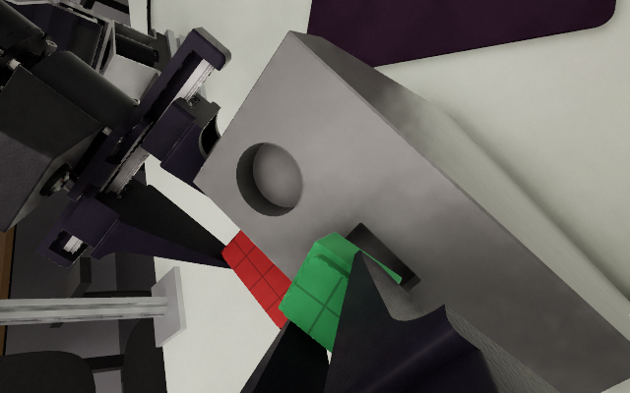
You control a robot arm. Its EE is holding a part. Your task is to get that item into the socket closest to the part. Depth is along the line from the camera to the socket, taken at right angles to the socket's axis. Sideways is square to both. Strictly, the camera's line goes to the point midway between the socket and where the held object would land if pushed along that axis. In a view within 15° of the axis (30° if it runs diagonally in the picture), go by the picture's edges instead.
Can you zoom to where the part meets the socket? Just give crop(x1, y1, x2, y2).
crop(270, 160, 480, 370)
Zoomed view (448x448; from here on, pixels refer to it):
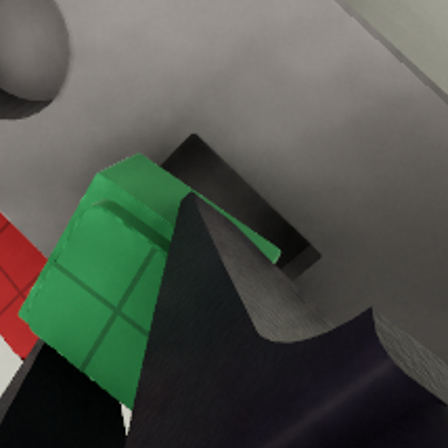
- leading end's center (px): (166, 267)
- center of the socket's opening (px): (201, 244)
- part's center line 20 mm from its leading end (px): (126, 302)
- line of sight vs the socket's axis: 31°
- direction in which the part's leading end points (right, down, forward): [0.41, -0.09, 0.91]
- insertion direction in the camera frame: [0.40, -0.27, 0.88]
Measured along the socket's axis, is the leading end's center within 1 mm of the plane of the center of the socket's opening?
no
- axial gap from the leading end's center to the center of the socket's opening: 14 mm
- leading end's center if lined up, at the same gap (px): (179, 277)
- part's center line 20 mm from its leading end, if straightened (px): (127, 322)
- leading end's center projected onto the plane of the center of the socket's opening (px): (189, 235)
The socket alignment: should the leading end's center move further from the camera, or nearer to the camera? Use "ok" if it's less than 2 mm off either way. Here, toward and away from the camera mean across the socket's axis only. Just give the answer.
ok
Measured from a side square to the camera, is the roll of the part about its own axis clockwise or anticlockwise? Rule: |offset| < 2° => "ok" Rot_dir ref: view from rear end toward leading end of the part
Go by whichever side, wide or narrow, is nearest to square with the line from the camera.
anticlockwise
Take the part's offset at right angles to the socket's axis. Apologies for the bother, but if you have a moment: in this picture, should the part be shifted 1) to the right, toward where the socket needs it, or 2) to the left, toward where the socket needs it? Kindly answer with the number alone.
1
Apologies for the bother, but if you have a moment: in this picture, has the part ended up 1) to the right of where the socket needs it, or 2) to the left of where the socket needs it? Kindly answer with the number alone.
2
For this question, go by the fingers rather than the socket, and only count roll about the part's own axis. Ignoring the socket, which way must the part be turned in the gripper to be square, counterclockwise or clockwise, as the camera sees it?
It must be turned clockwise in the gripper.
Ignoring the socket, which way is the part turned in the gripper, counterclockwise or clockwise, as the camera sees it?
It's turned counterclockwise in the gripper.
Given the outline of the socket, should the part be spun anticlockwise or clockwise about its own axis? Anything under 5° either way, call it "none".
clockwise
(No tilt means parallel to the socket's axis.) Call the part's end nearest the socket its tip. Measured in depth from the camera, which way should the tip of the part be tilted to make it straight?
Toward the camera
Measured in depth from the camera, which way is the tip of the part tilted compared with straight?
Away from the camera
